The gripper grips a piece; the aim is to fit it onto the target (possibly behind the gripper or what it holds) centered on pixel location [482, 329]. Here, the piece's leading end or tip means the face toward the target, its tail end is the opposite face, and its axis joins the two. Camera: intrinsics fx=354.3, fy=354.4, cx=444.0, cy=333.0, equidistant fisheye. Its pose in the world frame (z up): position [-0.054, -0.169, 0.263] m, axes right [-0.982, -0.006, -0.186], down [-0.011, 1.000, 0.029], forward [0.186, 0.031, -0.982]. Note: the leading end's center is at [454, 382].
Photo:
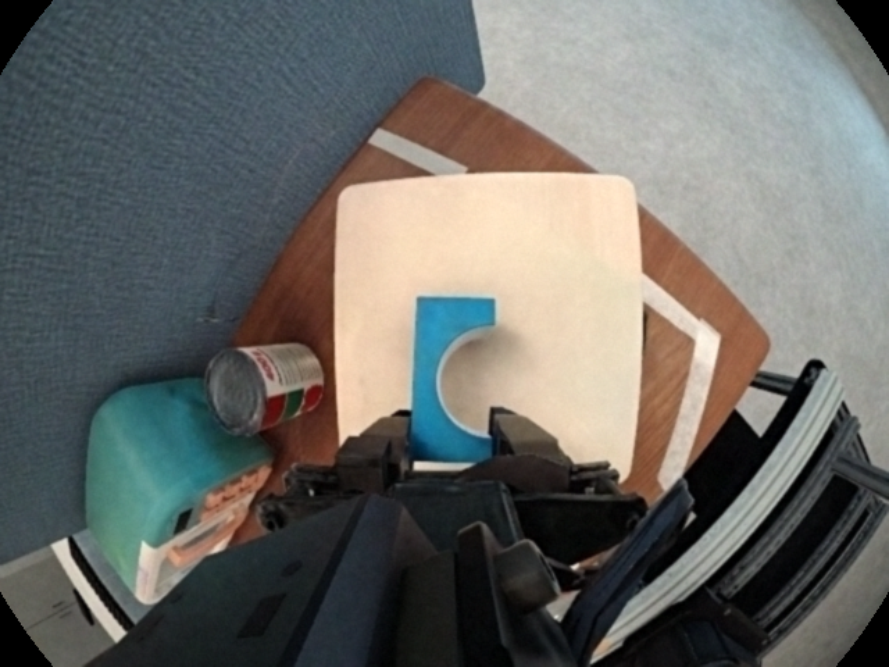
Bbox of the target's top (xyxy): [338, 175, 634, 485]
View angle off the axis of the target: 5 degrees
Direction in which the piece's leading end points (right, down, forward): [0.03, 0.19, 0.98]
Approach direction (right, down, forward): [0.19, -0.03, 0.98]
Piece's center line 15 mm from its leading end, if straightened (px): [448, 389]
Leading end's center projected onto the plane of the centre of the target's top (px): [458, 378]
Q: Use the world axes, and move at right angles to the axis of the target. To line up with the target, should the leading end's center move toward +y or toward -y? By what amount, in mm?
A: -y, 22.5 mm
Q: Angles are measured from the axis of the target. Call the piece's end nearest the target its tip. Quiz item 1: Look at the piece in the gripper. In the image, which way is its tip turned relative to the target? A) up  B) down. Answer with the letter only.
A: B
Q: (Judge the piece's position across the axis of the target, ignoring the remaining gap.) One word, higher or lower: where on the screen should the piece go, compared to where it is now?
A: higher
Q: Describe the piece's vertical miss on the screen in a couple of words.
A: Too far down
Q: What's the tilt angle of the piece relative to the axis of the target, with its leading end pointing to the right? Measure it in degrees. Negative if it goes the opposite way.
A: -9
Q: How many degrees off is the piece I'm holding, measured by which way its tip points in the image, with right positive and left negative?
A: -9°
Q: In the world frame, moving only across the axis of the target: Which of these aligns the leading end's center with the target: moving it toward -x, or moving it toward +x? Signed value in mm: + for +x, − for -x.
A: -11.1
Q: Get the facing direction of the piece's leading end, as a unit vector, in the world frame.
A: [0.15, 0.22, -0.97]
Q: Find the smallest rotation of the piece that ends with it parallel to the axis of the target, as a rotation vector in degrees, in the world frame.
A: [-13, 8, 0]
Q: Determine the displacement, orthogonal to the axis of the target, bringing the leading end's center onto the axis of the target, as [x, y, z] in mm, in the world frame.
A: [-11.1, -22.5, 0.0]
